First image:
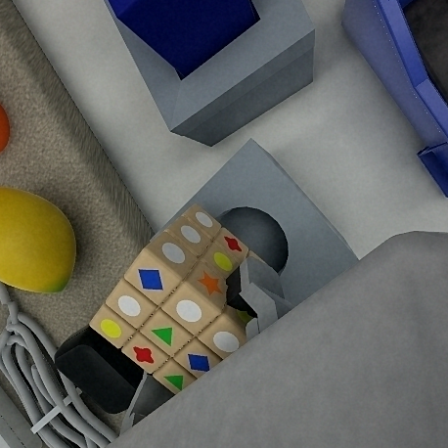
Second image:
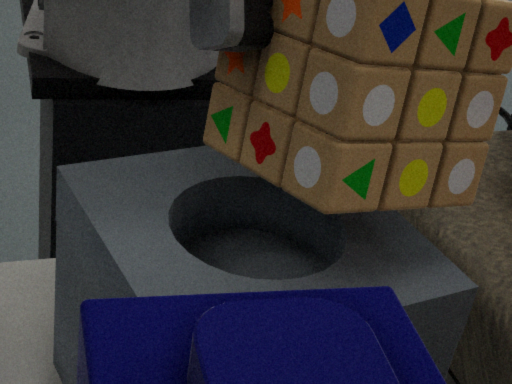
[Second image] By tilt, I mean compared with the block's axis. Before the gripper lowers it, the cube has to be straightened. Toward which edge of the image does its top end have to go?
Left
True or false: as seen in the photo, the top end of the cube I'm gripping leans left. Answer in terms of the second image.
False
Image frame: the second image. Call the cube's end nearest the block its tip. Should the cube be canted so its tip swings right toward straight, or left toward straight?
Right
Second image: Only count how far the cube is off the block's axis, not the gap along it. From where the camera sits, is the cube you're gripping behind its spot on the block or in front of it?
Behind
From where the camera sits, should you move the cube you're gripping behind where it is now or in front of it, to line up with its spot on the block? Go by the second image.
In front
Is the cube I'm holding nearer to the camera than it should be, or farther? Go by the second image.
It's farther than it should be.
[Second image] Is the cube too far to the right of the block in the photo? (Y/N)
Y
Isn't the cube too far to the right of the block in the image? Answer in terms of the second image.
Yes
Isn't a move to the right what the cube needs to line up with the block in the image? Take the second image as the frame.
No
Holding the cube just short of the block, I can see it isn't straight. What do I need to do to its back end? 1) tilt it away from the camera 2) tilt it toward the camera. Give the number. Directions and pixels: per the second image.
2
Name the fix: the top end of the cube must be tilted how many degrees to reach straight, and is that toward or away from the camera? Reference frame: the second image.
14.4 degrees toward the camera
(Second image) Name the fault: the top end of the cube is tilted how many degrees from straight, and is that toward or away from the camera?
14.4 degrees away from the camera
